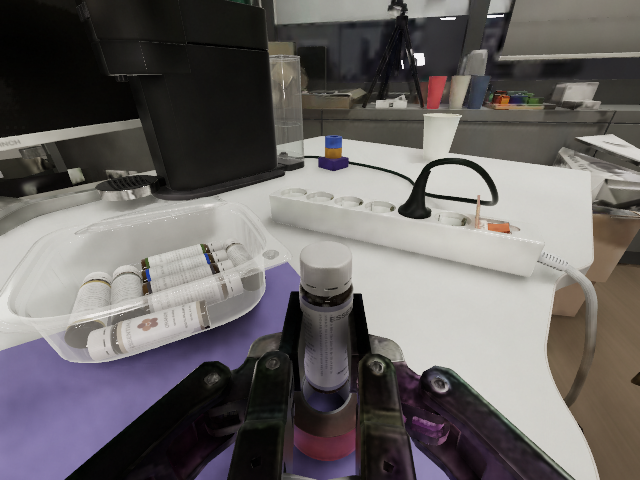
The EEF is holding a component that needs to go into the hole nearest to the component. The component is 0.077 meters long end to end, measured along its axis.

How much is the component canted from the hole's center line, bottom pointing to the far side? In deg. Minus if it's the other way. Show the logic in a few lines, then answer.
If it were straight, the component would be seen about 34° from end-on
It's seen about 34° from end-on
Its back end leans 34 - 34 = 0°
Answer: 0

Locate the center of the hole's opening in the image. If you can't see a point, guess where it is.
(326,387)

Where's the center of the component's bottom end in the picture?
(327,374)

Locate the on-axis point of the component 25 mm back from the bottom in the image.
(326,342)

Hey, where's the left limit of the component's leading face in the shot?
(305,373)

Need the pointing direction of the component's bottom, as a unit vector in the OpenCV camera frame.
[0.02, 0.87, 0.49]

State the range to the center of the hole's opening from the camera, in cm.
17.7 cm

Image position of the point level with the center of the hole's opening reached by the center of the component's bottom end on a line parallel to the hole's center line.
(326,390)
